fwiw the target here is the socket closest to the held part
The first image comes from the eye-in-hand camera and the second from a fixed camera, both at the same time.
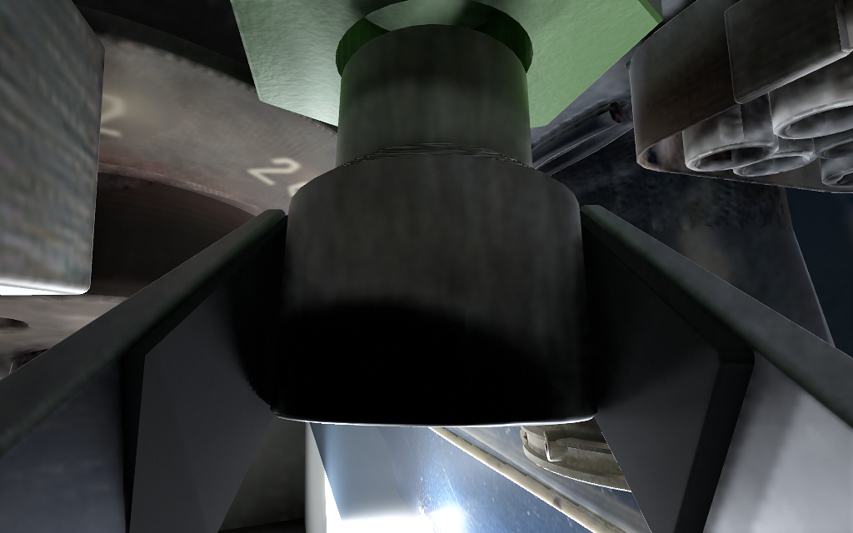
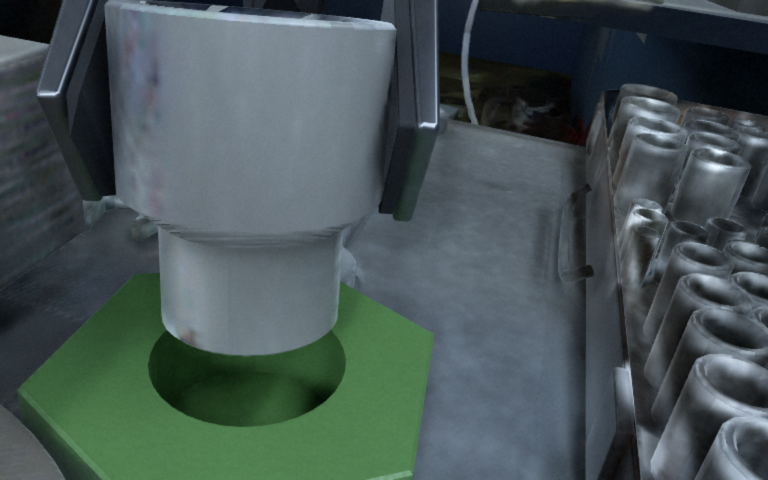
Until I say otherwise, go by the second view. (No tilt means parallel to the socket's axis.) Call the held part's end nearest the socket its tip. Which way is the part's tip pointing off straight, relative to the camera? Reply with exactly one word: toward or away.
toward
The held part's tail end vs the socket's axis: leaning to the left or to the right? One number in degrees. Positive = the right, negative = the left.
-0.9
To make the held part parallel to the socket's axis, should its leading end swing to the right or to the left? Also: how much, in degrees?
left, 0.9 deg
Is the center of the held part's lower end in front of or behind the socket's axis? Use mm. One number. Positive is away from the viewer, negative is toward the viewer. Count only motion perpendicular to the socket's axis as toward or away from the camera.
+4.7
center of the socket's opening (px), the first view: (433, 67)
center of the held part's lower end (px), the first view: (433, 92)
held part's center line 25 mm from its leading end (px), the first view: (433, 203)
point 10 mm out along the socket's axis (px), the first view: (435, 110)
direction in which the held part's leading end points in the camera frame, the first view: [0.01, -0.97, 0.26]
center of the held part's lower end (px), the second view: (252, 313)
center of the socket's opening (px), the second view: (250, 356)
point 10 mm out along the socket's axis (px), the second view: (251, 320)
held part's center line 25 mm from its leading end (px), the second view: (253, 207)
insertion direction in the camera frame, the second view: [-0.12, 0.88, 0.47]
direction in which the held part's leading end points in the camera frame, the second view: [-0.09, 0.93, 0.35]
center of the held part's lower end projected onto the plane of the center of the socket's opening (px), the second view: (251, 343)
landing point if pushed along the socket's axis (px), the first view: (432, 55)
